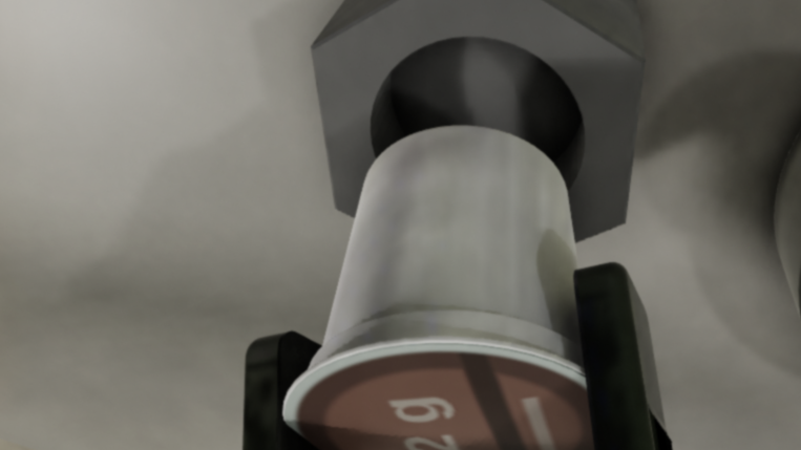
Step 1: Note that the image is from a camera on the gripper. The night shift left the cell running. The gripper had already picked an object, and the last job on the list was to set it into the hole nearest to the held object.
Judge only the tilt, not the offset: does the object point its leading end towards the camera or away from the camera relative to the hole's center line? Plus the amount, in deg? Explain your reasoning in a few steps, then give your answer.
If it were straight, the object would be seen about 33° from end-on
It's seen about 47° from end-on
Its rear end leans 47 - 33 = 14° away from the camera, so its leading end points towards the camera
Final answer: towards, 14°
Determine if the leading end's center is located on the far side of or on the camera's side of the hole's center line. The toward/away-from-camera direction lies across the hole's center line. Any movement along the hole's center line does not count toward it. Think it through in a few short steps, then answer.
Leading end at x=466, y=198, hole at x=476, y=141
Gap along the axis ≈ 10.3 mm
Pushed straight in, it lands at x=472, y=169
Its miss has a component of 27.5 px away from the camera
Scale that way ≈ 4.7 px/mm
Offset = 27.5 / 4.7 = 5.9 mm
Final answer: far side
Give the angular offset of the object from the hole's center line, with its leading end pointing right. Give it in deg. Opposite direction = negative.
-7
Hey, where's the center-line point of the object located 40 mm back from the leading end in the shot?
x=456, y=397
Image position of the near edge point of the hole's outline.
x=500, y=40
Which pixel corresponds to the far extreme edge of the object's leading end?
x=448, y=259
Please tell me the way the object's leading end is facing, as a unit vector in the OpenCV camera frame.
[0.01, -0.80, 0.60]
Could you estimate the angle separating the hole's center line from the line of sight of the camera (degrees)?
29°
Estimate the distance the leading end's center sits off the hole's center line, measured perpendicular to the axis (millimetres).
5.9 mm
